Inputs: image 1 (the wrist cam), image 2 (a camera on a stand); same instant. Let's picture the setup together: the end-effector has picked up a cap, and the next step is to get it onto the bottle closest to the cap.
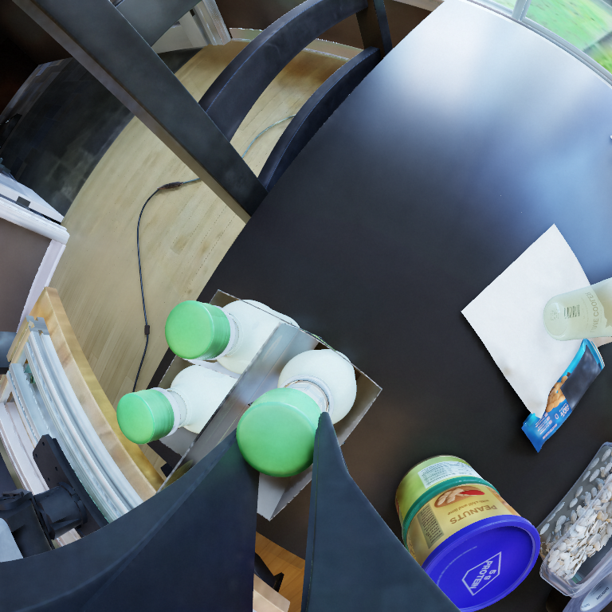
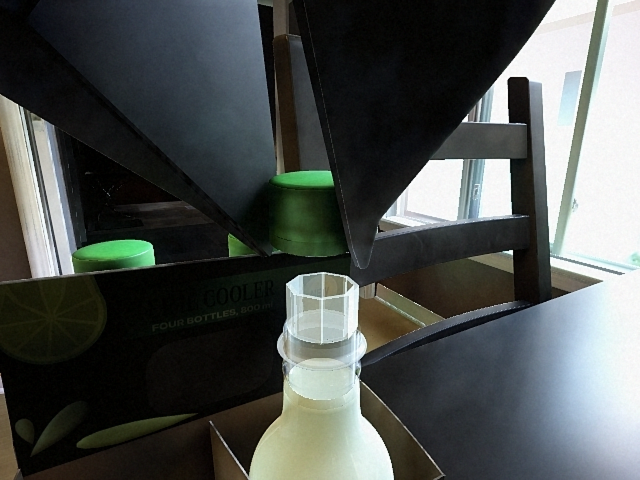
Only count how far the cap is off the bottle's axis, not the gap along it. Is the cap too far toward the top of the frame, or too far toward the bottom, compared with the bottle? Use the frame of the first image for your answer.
Too far toward the bottom
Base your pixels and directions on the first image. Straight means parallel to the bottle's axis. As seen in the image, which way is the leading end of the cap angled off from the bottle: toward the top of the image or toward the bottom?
top
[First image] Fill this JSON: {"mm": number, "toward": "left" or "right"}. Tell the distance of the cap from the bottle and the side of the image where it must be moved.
{"mm": 1.1, "toward": "right"}
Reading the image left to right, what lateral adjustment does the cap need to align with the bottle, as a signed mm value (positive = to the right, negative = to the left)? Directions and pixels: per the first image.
+1.1 mm
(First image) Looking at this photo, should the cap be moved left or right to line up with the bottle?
It should be moved right.
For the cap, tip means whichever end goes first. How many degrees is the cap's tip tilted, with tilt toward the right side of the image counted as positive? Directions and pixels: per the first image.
-2°
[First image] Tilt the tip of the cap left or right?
Right
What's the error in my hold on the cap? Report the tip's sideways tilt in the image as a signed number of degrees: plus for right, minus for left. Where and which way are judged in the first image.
-2°
